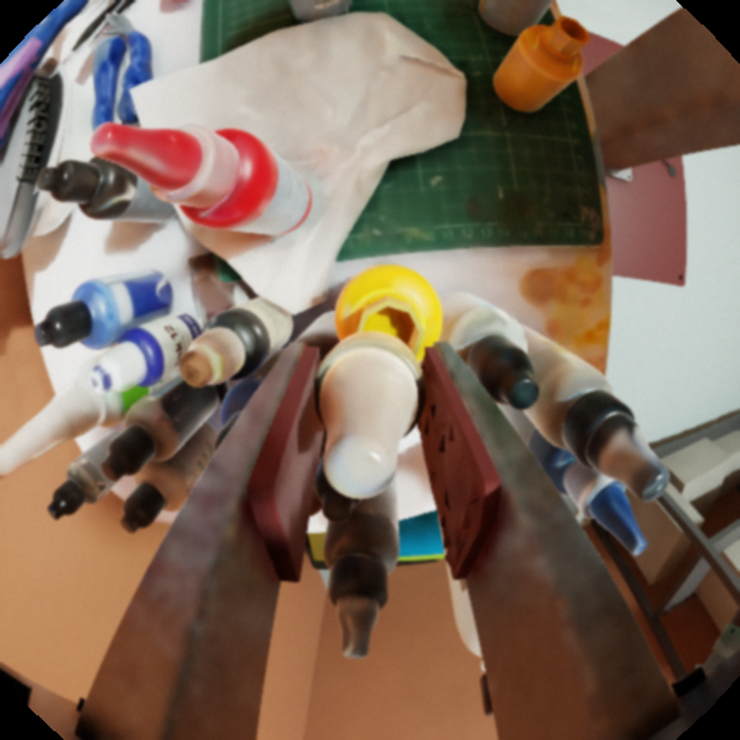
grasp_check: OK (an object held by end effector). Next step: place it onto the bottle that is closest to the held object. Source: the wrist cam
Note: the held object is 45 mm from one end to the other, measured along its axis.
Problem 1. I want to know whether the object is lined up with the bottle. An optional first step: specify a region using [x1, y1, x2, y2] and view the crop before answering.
[160, 210, 570, 620]
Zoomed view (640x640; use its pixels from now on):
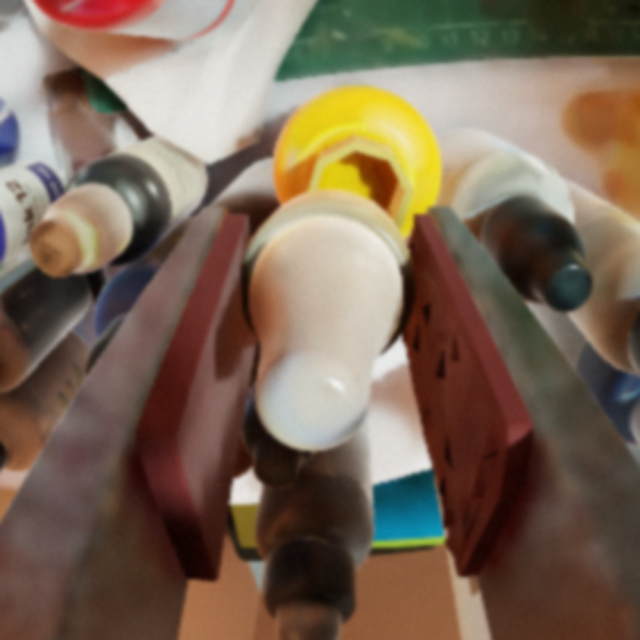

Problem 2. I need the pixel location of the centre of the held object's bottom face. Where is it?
[330, 264]

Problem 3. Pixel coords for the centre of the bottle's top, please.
[359, 195]

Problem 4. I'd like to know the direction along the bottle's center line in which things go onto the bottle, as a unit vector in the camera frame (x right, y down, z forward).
[0.04, -0.33, 0.94]

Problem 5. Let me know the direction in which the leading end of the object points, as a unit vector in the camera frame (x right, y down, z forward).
[0.03, -0.18, 0.98]

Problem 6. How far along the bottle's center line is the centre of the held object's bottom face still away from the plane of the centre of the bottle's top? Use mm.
Can't tell exactly when looking along the axis: roughly 1 to 12 mm. A side view would help.

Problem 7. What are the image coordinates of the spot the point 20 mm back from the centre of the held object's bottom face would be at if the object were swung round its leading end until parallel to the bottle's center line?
[323, 327]

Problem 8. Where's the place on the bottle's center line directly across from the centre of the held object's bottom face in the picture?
[360, 211]

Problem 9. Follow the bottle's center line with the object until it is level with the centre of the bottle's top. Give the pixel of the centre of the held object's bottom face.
[332, 242]

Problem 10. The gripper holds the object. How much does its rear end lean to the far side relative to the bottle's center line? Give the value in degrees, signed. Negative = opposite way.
-9

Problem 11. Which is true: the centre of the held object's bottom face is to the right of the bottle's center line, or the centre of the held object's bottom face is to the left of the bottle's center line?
left

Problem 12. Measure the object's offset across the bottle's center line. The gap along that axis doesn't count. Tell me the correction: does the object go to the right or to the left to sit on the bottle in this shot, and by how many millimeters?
To the right, 4 millimeters

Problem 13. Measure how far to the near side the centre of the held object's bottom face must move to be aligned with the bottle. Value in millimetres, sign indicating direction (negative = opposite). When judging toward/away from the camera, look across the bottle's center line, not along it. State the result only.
8

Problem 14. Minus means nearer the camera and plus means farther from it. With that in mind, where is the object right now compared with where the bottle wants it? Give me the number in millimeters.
+8 mm

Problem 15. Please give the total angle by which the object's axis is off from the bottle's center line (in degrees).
9°
